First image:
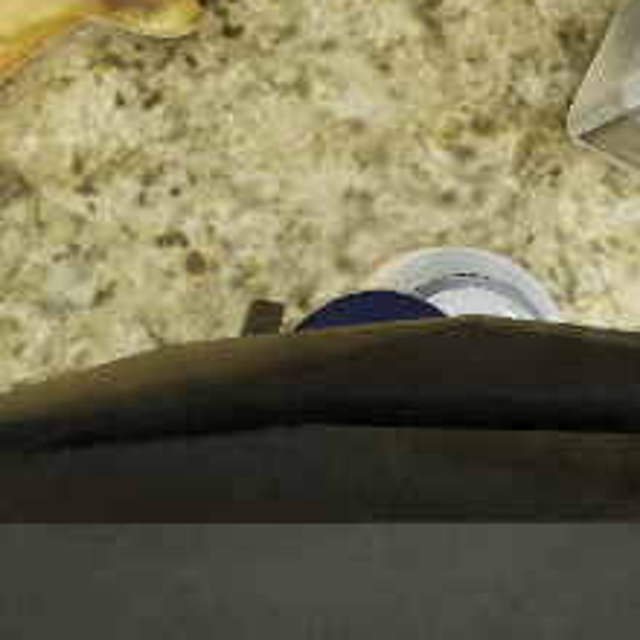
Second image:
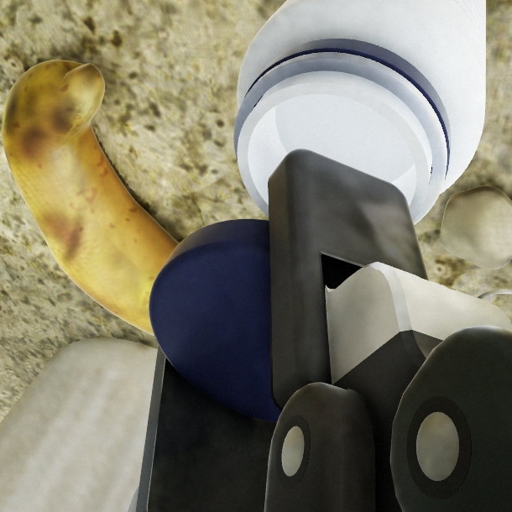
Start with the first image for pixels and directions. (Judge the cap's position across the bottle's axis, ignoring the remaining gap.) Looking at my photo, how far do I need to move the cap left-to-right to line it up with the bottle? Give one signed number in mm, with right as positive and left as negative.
+19 mm
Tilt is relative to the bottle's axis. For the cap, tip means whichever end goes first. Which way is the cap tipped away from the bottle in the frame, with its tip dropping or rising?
rising
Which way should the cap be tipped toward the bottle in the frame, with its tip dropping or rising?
dropping
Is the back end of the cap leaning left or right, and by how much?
Right, 2°
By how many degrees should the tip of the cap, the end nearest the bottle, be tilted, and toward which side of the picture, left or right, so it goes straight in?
2° to the right
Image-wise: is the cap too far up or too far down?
Too far down
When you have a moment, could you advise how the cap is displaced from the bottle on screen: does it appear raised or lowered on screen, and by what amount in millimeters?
Lowered, 2 mm
